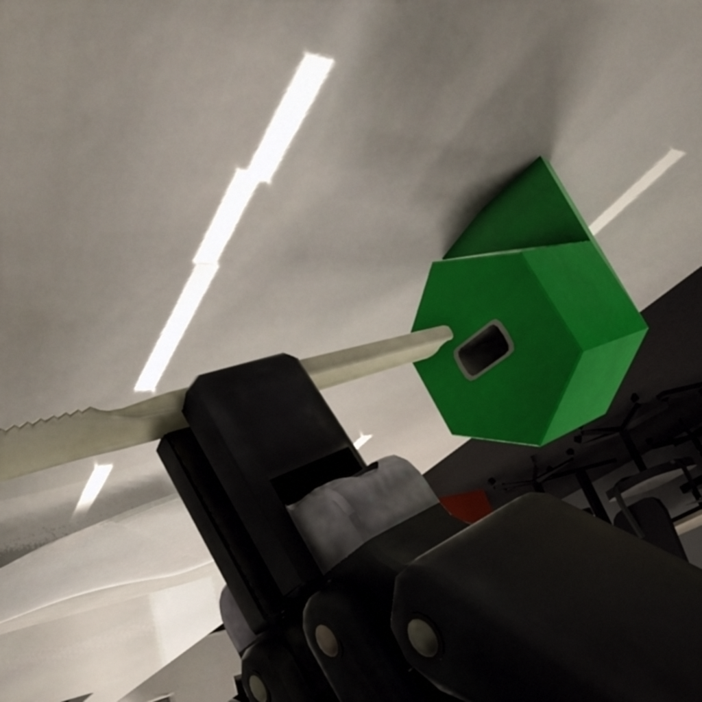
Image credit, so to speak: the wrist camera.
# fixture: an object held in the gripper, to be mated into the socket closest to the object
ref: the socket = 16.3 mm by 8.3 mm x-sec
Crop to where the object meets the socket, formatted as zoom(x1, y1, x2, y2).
zoom(290, 210, 540, 460)
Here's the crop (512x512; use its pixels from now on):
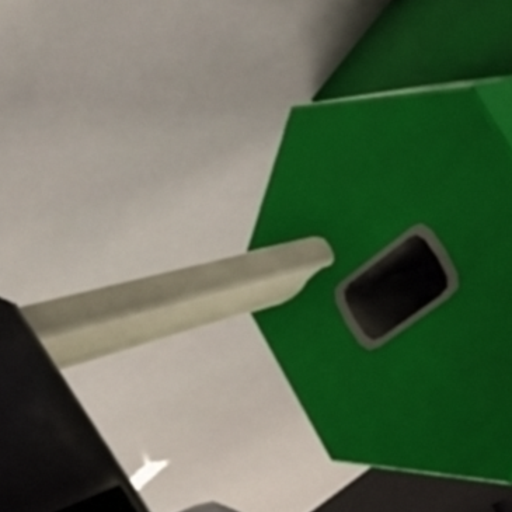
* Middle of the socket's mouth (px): (394, 288)
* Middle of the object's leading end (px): (310, 266)
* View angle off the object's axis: 40°
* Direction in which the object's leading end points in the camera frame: [0.71, -0.18, 0.68]
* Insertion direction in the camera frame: [0.73, -0.19, 0.66]
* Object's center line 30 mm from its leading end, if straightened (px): (124, 317)
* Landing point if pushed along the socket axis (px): (403, 241)
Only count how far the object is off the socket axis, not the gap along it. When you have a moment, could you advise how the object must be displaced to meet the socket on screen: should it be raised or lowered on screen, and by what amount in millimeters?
Lowered, 5.4 mm
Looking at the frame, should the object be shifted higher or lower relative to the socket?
Lower
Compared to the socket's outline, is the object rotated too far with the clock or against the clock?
against
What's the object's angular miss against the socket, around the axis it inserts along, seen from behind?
2 degrees counterclockwise
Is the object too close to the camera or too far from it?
Too close
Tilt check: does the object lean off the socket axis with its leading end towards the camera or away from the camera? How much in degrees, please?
Away, 1°
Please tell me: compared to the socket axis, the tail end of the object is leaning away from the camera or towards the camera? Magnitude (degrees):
Towards, 1°
